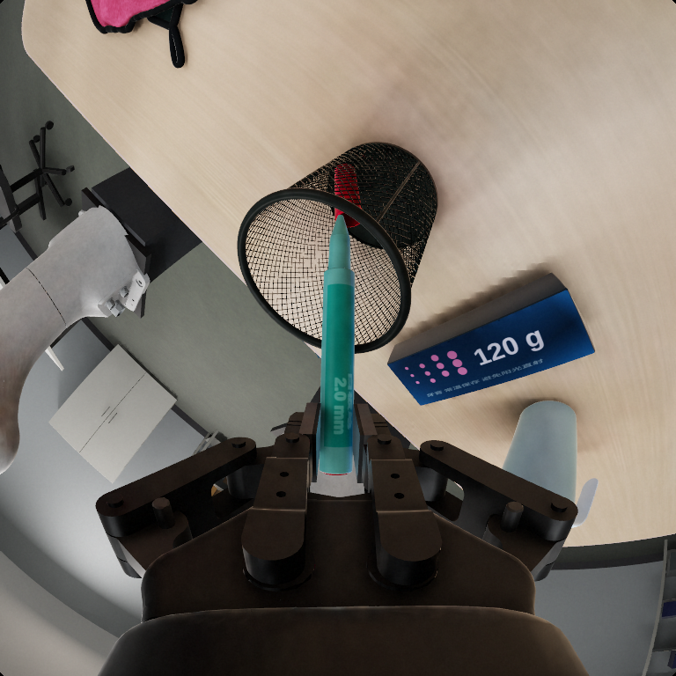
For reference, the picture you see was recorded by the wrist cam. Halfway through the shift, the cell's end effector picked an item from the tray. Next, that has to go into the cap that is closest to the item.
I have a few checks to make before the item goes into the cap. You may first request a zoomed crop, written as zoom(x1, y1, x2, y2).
zoom(280, 150, 390, 260)
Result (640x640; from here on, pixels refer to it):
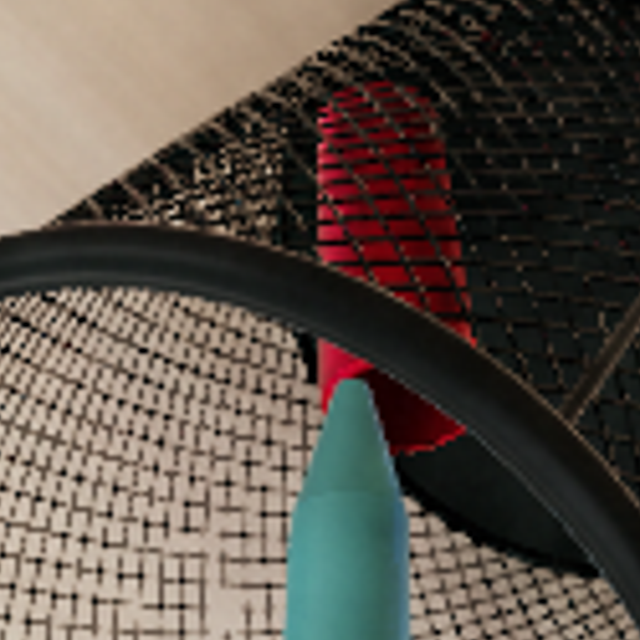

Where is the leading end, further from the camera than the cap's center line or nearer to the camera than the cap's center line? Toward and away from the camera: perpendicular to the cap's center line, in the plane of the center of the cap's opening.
nearer

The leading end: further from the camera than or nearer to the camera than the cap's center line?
nearer

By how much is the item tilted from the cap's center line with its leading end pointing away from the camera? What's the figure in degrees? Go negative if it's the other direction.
-8

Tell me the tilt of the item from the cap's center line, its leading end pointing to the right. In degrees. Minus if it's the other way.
4

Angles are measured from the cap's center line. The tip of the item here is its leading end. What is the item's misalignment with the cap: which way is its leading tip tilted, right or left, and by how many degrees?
Right, 4 degrees

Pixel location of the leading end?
(352, 384)

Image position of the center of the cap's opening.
(401, 406)

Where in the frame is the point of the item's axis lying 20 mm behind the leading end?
(348, 567)

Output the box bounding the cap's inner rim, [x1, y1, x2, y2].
[333, 362, 469, 447]

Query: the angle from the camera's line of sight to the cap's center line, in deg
51°

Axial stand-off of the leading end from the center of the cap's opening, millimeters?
4.8 mm

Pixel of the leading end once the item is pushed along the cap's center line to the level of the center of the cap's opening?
(349, 347)

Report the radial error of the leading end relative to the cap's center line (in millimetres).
10.9 mm

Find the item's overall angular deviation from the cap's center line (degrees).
9°
